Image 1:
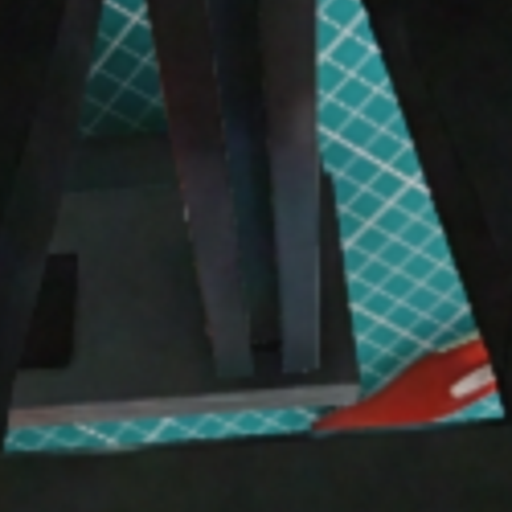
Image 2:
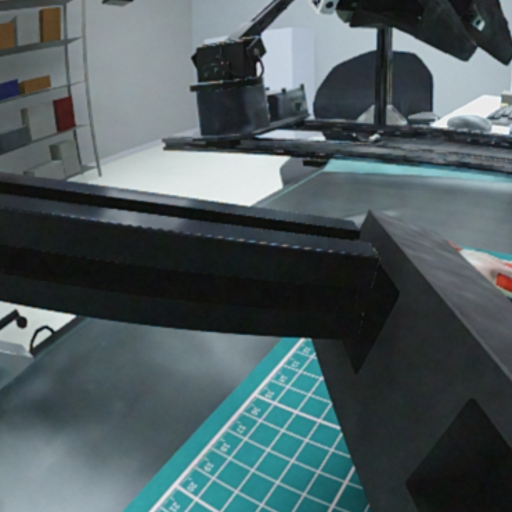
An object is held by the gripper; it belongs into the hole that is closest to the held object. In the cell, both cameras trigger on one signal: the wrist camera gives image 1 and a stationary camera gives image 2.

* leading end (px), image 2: (354, 277)
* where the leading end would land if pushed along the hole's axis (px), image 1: (264, 325)
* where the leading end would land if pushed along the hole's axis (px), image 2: (371, 282)
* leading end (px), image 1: (264, 320)
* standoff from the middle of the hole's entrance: 5 mm
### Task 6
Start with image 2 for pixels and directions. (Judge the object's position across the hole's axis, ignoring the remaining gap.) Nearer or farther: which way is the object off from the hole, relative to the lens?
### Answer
Nearer
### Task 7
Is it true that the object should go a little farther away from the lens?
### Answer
Yes
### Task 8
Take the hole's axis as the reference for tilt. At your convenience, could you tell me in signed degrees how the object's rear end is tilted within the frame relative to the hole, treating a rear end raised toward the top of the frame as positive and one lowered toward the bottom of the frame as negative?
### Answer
-8.8°
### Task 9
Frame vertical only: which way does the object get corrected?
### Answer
Toward the bottom
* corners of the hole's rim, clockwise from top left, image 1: (204, 242), (304, 234), (316, 348), (208, 356)
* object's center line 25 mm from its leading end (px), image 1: (258, 261)
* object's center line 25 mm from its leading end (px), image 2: (238, 266)
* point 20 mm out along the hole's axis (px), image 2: (278, 288)
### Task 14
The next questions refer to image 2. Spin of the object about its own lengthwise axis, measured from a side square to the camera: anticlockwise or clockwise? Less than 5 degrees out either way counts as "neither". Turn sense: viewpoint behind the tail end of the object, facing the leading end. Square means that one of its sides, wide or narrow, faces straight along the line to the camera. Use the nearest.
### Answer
clockwise
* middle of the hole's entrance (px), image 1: (258, 292)
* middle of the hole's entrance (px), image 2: (361, 307)
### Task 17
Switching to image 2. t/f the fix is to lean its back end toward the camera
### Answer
true
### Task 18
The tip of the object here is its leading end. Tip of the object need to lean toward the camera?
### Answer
No
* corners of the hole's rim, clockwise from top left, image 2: (367, 244), (400, 293), (356, 376), (332, 317)
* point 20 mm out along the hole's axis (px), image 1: (253, 264)
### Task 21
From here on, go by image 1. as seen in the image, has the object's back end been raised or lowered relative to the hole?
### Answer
it's been raised.
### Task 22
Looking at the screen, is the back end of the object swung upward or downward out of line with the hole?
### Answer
upward
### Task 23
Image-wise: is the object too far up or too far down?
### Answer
Too far down
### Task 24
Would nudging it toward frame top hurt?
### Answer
No
